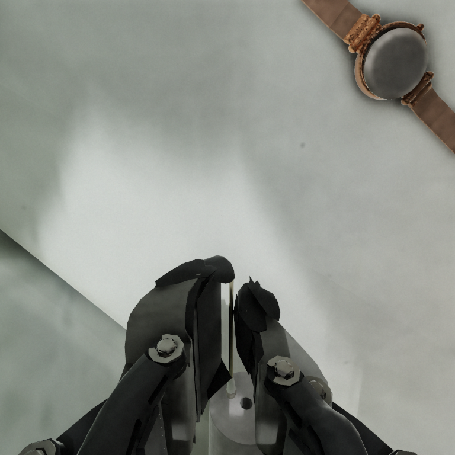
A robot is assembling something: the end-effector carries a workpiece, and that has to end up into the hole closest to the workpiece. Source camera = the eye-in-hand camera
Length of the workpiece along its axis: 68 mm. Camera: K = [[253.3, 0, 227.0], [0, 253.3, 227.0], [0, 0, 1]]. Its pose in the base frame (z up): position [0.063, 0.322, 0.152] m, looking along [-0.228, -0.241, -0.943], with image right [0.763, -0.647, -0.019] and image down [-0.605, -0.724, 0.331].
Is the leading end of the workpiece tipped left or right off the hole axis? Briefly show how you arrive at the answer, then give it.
Leading end at (231, 397)
50 mm back along its center line: (231, 312)
If it were straight, that would be at (235, 319)
The difference has a component of 4.6 px left
At about 2.12 px/mm, that's 4.6 / 2.12 = 2.2 mm
Its back end leans asin(2.2 / 50) = 3° that way, so its leading end points right
So: Right
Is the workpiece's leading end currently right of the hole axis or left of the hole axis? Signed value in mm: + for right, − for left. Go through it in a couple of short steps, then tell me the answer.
Leading end at (231, 397), hole at (246, 403)
Gap along the axis ≈ 4.9 mm
Pushed straight in, it lands at (230, 403)
Its miss has a component of 15.5 px left
Scale that way ≈ 1.88 px/mm
Offset = 15.5 / 1.88 = 8.2 mm
So: -8.2
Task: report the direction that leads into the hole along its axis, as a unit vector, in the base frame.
[-0.67, -0.74, 0.00]
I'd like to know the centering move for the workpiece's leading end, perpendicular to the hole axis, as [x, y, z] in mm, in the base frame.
[6.1, -5.6, -0.6]
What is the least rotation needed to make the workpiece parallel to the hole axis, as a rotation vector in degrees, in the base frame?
[4, -4, -2]
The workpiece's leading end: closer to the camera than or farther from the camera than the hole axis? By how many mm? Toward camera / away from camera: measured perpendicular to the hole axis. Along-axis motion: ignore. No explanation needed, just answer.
Closer, 1.4 mm
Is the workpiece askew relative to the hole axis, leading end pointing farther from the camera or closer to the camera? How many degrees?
Closer, 5 deg
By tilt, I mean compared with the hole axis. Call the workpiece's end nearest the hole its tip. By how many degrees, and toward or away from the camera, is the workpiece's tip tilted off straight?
5 degrees, toward the camera.
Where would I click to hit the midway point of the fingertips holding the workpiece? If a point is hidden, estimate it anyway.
(231, 295)
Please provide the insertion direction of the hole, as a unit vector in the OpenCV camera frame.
[-0.04, 0.94, 0.33]
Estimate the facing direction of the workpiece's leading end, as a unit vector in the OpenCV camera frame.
[0.00, 0.97, 0.24]
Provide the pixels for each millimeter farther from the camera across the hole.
1.8
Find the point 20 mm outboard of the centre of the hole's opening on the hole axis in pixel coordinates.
(248, 375)
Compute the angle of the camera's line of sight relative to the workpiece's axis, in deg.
42 deg
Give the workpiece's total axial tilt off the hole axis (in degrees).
6 deg
